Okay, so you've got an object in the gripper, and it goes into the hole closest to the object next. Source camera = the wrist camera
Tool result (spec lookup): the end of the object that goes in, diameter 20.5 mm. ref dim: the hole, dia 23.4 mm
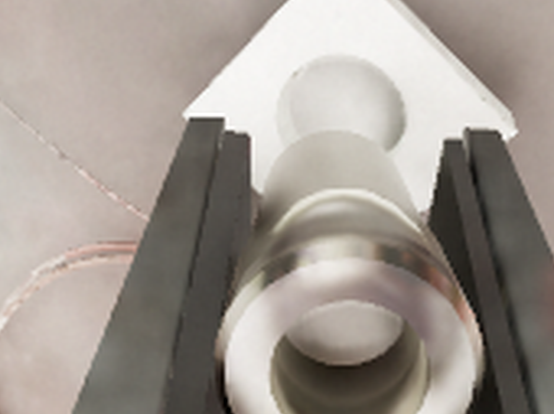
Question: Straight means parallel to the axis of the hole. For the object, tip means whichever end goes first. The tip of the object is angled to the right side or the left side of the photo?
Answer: It is angled to the left side.
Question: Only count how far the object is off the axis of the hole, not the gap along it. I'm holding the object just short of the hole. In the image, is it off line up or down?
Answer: down
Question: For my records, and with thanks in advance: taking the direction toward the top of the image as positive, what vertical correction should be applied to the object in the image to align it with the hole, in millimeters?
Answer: +6.4 mm
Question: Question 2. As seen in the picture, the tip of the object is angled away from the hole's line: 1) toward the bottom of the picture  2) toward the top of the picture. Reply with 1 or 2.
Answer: 1
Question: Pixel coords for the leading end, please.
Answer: (334, 199)
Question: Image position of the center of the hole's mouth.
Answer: (339, 119)
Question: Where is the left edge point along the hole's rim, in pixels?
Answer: (275, 116)
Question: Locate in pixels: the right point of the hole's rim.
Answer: (406, 122)
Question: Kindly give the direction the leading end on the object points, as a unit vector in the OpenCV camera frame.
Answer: [0.01, -0.19, 0.98]
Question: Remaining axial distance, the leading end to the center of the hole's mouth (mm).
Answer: 23.2 mm
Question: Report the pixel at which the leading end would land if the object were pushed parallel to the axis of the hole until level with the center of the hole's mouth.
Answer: (357, 155)
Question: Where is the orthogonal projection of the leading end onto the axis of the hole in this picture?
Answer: (312, 155)
